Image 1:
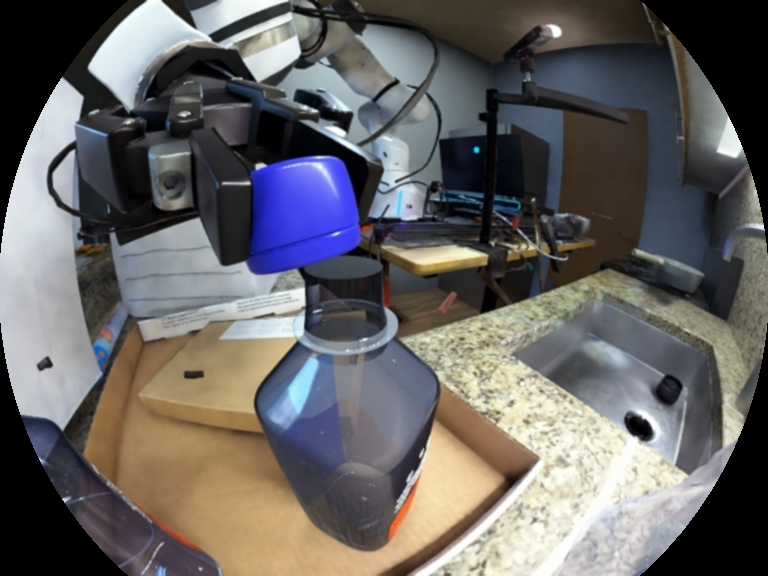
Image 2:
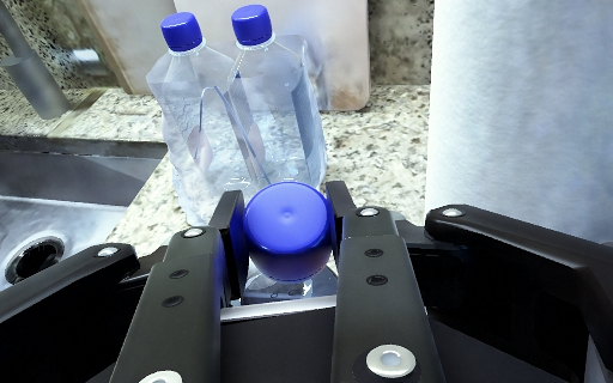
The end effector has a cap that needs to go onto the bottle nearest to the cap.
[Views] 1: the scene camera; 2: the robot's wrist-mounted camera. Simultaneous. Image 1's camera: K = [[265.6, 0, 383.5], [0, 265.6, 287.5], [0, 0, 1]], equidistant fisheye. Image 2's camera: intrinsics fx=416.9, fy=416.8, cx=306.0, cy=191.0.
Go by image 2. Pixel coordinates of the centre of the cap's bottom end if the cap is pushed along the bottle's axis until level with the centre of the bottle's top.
(294, 255)
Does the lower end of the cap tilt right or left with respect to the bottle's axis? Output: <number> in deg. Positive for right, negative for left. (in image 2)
-4
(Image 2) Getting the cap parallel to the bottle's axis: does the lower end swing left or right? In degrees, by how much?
4° right
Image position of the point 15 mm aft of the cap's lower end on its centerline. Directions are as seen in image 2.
(288, 226)
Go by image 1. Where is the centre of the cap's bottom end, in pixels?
(305, 255)
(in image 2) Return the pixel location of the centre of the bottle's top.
(260, 262)
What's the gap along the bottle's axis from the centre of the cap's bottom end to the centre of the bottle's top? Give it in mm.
5 mm
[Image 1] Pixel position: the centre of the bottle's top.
(343, 265)
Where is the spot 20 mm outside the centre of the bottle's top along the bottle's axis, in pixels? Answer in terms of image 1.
(343, 195)
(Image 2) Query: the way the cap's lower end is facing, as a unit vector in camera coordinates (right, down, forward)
[0.03, 0.57, 0.82]
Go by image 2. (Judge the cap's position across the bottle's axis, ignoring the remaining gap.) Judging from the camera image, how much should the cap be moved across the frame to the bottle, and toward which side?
12 mm toward the left
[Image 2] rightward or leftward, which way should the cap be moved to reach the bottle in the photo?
leftward
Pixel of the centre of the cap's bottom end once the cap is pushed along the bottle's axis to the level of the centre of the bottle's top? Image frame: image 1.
(306, 275)
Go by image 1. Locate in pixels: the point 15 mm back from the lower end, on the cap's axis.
(291, 197)
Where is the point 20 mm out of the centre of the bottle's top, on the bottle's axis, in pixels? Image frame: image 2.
(245, 227)
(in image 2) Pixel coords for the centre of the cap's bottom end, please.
(291, 246)
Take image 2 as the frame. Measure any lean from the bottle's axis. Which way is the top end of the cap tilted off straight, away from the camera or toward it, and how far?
Toward the camera, 12 degrees
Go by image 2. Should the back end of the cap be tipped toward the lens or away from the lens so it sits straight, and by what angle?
Away from the lens, 12°
